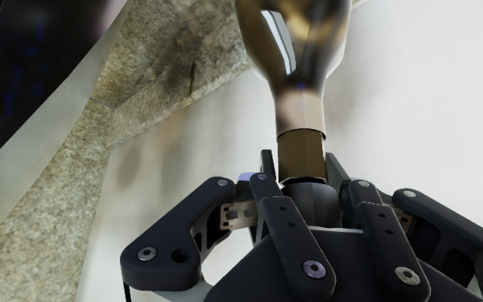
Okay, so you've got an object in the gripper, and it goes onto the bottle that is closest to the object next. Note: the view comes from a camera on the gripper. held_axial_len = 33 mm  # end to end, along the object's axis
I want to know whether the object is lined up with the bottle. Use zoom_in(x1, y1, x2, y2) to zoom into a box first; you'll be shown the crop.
zoom_in(270, 160, 370, 260)
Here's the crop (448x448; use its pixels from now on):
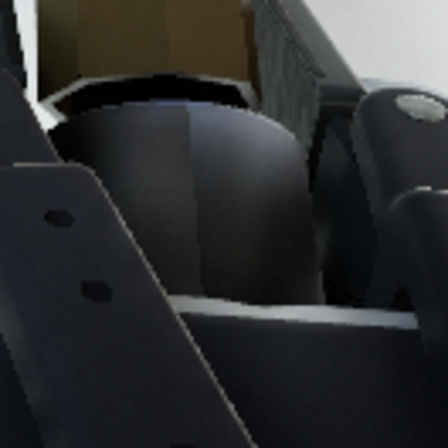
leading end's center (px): [161, 153]
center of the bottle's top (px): [150, 106]
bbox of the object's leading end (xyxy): [25, 94, 303, 202]
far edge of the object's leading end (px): [164, 203]
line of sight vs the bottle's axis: 73 degrees
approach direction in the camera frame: [0.03, -0.92, 0.40]
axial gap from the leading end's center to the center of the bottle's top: 5.5 mm
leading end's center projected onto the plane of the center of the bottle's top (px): [158, 106]
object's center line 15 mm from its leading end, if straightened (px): [170, 288]
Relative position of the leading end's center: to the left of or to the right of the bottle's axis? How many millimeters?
right, 0.9 mm
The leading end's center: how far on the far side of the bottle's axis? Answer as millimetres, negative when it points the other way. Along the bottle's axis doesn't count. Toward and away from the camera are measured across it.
+0.4
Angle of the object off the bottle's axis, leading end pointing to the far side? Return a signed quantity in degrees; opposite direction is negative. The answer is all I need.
+9
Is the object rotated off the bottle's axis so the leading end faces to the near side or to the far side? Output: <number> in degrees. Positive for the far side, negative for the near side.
+9
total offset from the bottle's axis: 1.0 mm
